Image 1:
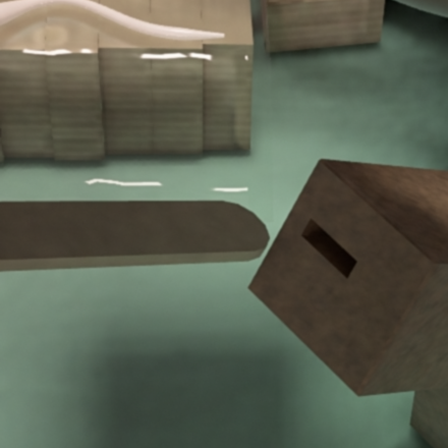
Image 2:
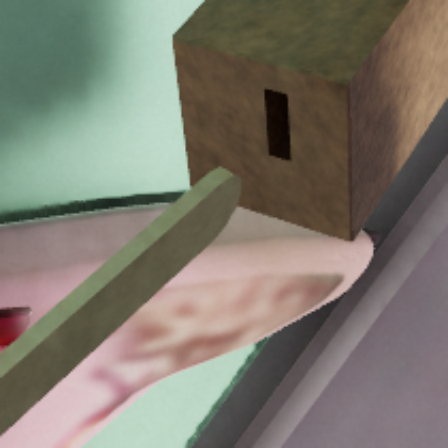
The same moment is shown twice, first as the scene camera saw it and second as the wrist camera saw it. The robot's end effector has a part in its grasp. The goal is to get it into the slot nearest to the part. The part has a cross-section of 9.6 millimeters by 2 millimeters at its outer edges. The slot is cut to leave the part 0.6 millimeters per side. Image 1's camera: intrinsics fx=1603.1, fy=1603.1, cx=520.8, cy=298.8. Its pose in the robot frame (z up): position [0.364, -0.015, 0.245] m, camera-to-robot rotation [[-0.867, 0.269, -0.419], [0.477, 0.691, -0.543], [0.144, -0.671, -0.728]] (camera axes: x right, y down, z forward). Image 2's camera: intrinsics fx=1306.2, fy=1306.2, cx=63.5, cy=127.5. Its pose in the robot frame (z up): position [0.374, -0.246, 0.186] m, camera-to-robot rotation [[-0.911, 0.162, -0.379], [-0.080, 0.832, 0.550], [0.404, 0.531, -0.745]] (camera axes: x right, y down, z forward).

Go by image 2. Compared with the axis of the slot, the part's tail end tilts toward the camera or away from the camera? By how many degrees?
Toward, 1°
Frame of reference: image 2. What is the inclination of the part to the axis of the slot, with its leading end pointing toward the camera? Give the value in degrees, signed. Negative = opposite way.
-1
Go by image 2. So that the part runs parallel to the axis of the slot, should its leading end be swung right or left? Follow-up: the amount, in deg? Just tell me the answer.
Left, 8°
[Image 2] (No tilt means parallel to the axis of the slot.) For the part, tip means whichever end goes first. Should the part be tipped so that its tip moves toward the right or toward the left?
Its tip should move toward the left.
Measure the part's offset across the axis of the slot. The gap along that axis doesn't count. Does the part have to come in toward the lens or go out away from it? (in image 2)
out
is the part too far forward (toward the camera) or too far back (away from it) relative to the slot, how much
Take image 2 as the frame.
too far forward, 2.4 mm
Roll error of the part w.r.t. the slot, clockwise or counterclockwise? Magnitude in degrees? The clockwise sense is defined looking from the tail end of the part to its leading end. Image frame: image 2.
Clockwise, 10°
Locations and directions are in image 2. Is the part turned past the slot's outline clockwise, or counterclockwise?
clockwise
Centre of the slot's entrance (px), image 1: (328, 248)
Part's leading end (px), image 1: (262, 230)
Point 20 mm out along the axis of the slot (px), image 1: (234, 245)
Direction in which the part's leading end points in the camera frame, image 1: [0.65, -0.05, 0.76]
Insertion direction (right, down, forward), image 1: [0.53, -0.01, 0.85]
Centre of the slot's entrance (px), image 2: (277, 125)
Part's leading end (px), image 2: (234, 186)
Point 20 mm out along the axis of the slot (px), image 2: (198, 229)
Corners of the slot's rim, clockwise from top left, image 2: (263, 88), (287, 94), (291, 161), (268, 154)
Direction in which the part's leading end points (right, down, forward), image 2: [0.65, -0.49, 0.58]
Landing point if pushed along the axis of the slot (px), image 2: (288, 116)
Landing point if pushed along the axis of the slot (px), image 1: (325, 232)
